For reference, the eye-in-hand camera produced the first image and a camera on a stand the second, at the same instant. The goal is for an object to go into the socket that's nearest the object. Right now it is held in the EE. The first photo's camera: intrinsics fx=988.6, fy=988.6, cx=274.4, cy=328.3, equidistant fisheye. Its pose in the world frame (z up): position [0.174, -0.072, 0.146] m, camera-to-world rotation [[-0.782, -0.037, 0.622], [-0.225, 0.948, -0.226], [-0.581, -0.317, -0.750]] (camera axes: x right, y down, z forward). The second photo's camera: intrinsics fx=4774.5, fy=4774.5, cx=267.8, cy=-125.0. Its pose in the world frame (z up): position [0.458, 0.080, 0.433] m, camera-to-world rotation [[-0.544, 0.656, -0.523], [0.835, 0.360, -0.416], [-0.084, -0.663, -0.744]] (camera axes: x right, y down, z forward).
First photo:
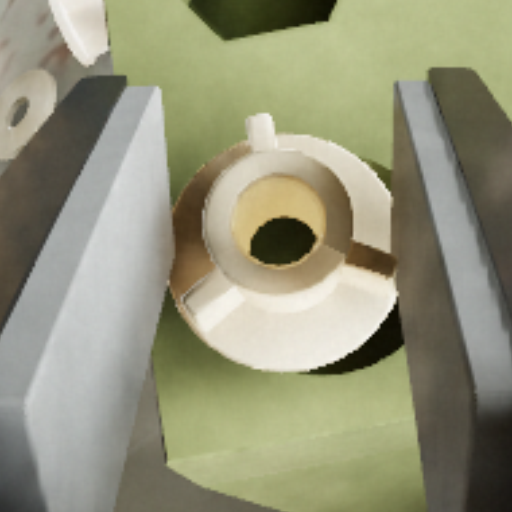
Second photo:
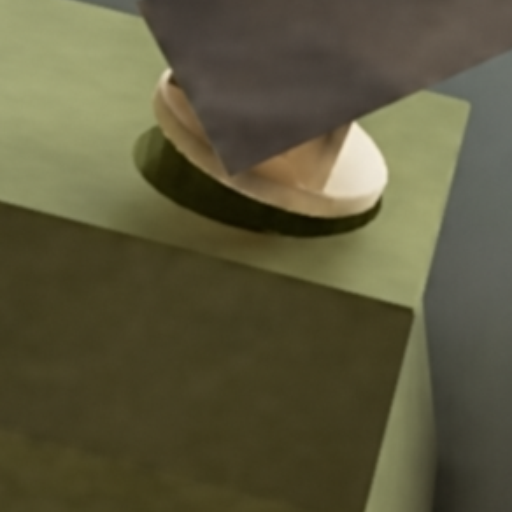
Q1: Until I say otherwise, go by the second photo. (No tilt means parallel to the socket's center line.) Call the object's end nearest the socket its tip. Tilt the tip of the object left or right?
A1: Right
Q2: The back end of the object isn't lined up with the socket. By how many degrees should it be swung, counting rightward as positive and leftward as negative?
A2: -11°
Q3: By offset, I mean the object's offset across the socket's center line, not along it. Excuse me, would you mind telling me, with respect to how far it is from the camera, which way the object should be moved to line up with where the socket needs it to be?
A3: Farther from the camera
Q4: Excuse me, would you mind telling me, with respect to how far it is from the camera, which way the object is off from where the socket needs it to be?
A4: Too near the camera
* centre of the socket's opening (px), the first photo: (323, 259)
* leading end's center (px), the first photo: (285, 253)
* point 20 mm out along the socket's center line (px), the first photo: (313, 185)
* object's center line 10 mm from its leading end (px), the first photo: (281, 237)
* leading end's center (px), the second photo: (264, 148)
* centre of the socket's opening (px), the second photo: (257, 176)
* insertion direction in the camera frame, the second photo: [-0.21, 0.91, 0.36]
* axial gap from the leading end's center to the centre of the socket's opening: 4.8 mm
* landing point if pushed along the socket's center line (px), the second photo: (254, 192)
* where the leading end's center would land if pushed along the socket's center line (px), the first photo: (288, 268)
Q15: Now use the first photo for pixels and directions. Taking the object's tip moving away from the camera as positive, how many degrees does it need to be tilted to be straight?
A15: -11°
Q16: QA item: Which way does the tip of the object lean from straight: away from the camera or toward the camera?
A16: The tip leans 11° away from the camera.
